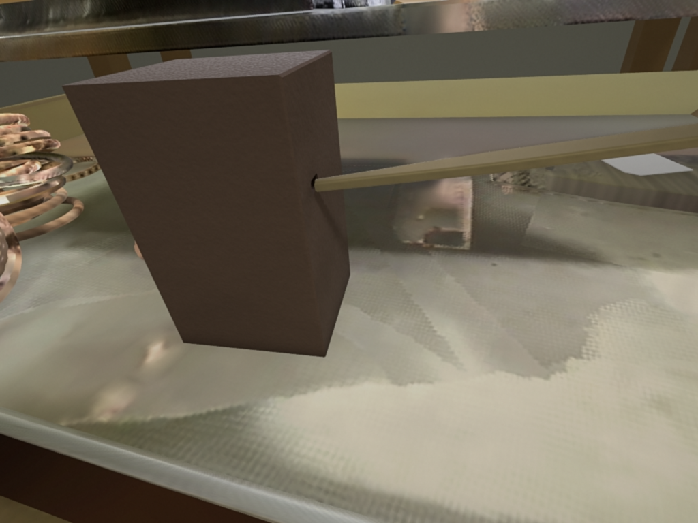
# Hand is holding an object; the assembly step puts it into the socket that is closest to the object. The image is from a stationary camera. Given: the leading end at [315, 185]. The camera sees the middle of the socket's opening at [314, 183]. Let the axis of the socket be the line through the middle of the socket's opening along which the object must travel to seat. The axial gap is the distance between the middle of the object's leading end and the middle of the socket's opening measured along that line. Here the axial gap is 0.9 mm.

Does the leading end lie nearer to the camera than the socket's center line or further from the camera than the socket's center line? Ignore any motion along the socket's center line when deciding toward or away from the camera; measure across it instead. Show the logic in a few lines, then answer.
Leading end at [315, 185], socket at [314, 183]
Gap along the axis ≈ 0.9 mm
Pushed straight in, it lands at [311, 185]
Its miss has a component of 3.2 px nearer to the camera
Scale that way ≈ 1.16 px/mm
Offset = 3.2 / 1.16 = 2.8 mm
Answer: nearer

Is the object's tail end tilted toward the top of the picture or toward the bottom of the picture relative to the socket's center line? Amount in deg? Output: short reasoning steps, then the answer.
Leading end at [315, 185]
50 mm back along its center line: [523, 158]
If it were straight, that would be at [532, 188]
The difference has a component of 31.0 px toward the top of the picture
At about 4.52 px/mm, that's 31.0 / 4.52 = 6.9 mm
Its tail end leans asin(6.9 / 50) = 8° that way, so its leading end points toward the bottom of the picture
Answer: up, 8 deg

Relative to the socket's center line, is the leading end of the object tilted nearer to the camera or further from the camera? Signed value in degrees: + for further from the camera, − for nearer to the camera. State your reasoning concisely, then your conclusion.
If it were straight, the object would be seen about 74° from end-on
It's seen about 82° from end-on
Its tail end leans 82 - 74 = 8° further from the camera, so its leading end points nearer to the camera
Answer: -8
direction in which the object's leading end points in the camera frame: [-0.99, 0.11, 0.08]
